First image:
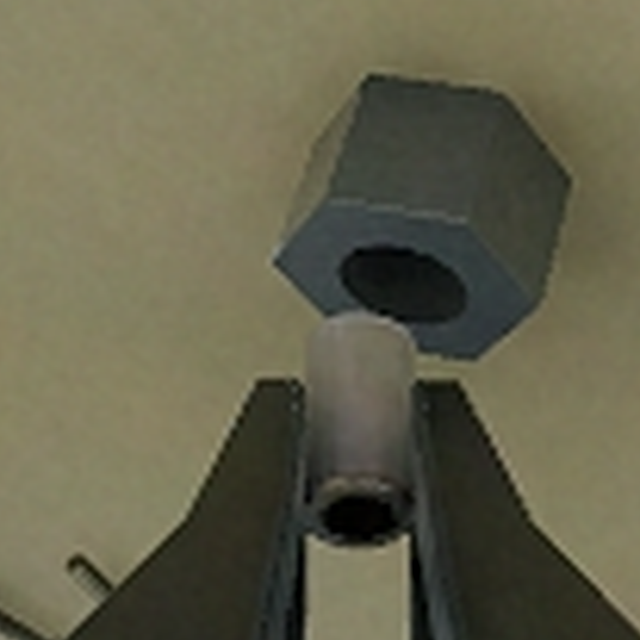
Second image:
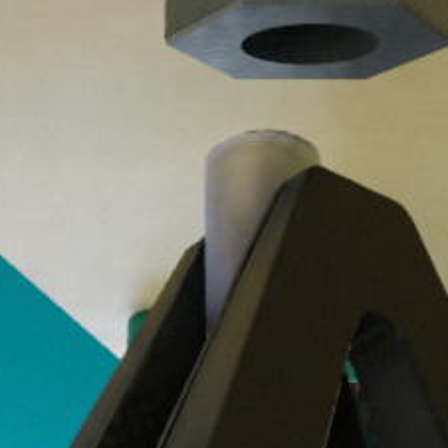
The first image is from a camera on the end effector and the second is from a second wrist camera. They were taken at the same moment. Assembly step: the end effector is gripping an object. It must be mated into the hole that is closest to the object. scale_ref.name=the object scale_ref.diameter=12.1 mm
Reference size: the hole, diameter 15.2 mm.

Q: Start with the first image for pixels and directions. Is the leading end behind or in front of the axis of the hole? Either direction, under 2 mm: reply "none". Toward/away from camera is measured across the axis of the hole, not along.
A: in front
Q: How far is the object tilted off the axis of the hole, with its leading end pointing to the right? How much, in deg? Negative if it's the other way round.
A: -13
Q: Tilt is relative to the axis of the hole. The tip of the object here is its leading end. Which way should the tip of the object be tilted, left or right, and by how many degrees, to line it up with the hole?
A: Right, 13 degrees
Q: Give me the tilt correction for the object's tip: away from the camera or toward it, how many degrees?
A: Toward the camera, 12°
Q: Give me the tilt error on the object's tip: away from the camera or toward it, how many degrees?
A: Away from the camera, 12°
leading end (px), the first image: (359, 347)
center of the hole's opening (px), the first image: (403, 286)
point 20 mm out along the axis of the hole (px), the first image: (357, 434)
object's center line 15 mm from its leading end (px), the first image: (358, 457)
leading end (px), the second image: (262, 157)
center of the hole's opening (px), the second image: (309, 45)
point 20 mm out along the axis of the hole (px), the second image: (315, 234)
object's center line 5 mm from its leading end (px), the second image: (264, 201)
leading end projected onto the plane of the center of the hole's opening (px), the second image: (260, 40)
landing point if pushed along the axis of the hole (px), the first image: (388, 255)
